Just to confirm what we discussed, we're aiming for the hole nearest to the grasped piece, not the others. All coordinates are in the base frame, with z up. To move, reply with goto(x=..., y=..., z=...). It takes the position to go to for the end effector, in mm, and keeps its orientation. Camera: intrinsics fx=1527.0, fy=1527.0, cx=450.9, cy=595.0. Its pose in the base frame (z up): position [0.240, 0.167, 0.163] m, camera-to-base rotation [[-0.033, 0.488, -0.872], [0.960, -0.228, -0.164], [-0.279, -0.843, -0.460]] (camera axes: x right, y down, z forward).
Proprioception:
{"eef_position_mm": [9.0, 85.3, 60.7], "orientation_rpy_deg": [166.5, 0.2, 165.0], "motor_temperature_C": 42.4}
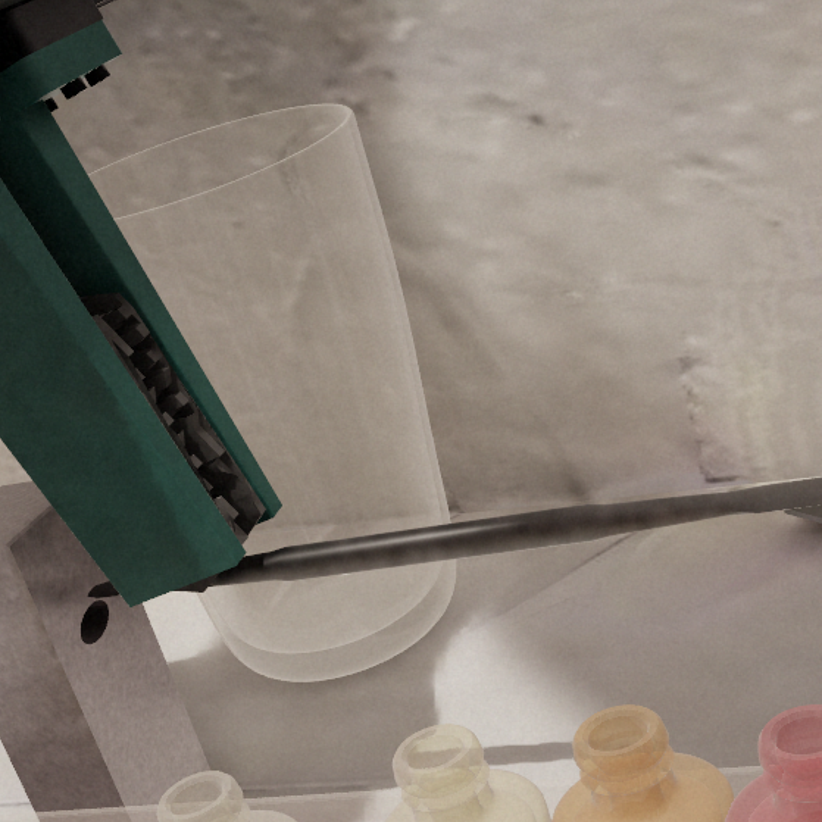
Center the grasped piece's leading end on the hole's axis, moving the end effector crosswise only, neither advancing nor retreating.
goto(x=9.2, y=85.3, z=54.4)

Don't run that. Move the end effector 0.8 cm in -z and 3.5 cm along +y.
goto(x=9.0, y=120.3, z=52.7)
